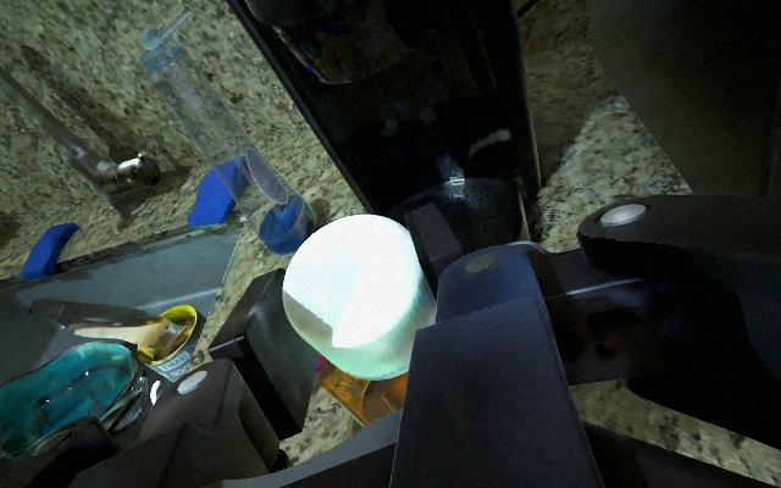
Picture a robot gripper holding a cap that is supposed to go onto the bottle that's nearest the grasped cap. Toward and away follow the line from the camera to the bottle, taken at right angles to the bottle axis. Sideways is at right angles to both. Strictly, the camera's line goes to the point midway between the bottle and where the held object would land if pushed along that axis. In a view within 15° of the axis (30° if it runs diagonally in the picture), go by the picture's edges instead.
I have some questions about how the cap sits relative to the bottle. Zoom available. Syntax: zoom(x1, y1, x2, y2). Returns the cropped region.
zoom(230, 170, 490, 430)
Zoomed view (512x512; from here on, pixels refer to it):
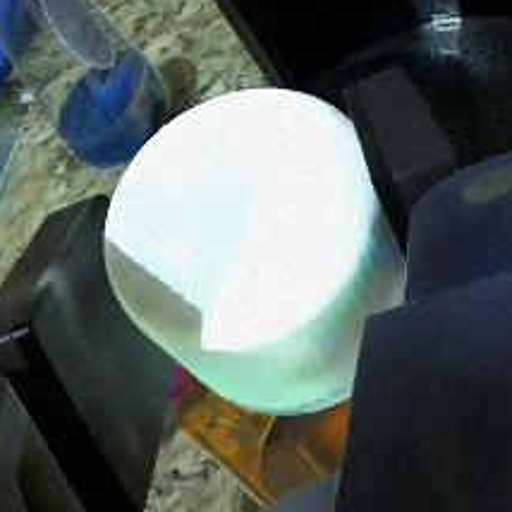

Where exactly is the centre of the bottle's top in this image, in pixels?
(264, 368)

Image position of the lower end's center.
(297, 290)

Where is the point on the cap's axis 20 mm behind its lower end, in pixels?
(253, 224)

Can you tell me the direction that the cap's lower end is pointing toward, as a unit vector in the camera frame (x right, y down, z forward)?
[0.22, 0.48, 0.85]

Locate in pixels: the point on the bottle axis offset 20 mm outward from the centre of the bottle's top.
(194, 281)

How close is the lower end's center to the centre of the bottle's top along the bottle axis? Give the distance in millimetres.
9 mm

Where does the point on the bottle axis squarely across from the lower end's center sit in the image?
(234, 330)

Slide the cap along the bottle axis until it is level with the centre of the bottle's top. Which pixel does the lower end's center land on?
(324, 329)

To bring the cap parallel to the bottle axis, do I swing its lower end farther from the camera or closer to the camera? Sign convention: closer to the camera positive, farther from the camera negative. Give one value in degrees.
18

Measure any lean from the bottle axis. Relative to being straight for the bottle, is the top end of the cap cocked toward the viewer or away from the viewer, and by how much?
Toward the viewer, 18°
